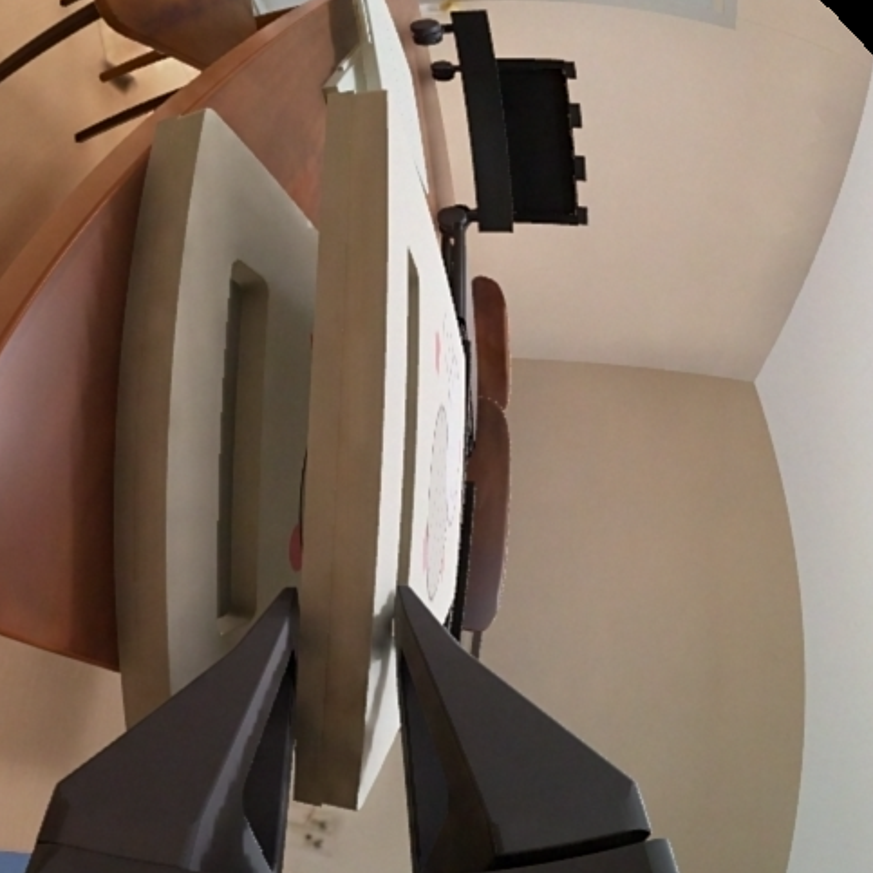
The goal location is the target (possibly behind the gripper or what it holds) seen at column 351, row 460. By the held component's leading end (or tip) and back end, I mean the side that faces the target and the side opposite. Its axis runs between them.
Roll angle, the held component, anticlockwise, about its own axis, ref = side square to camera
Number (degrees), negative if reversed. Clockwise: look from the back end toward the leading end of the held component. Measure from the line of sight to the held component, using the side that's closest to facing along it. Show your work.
Across its leading end, its midline runs from x=400, y=646 to x=416, y=287
Square to the camera, that would run from x=402, y=642 to x=414, y=283
So it's rolled about 4° clockwise
Final answer: -4

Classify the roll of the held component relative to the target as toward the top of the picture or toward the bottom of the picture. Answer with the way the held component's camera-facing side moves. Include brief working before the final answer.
Across its leading end, its midline runs from x=400, y=646 to x=416, y=287
Matched to the target, that would run from x=401, y=644 to x=415, y=285
So it's rolled about 2° toward the top of the picture
Final answer: up

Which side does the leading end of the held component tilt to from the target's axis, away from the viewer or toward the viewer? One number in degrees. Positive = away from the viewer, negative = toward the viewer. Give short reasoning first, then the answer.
If it were straight, the held component would be seen about 81° from end-on
It's seen about 81° from end-on
Its back end leans 81 - 81 = 0°
Final answer: 0

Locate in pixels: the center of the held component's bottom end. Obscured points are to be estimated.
x=412, y=463

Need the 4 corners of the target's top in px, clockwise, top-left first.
x=207, y=100, x=406, y=350, x=396, y=588, x=180, y=801

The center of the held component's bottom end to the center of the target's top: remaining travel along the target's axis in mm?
26.8 mm

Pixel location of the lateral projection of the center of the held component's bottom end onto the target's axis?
x=408, y=462

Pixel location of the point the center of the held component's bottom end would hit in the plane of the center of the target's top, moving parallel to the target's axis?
x=356, y=460

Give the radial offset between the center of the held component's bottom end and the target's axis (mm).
9.0
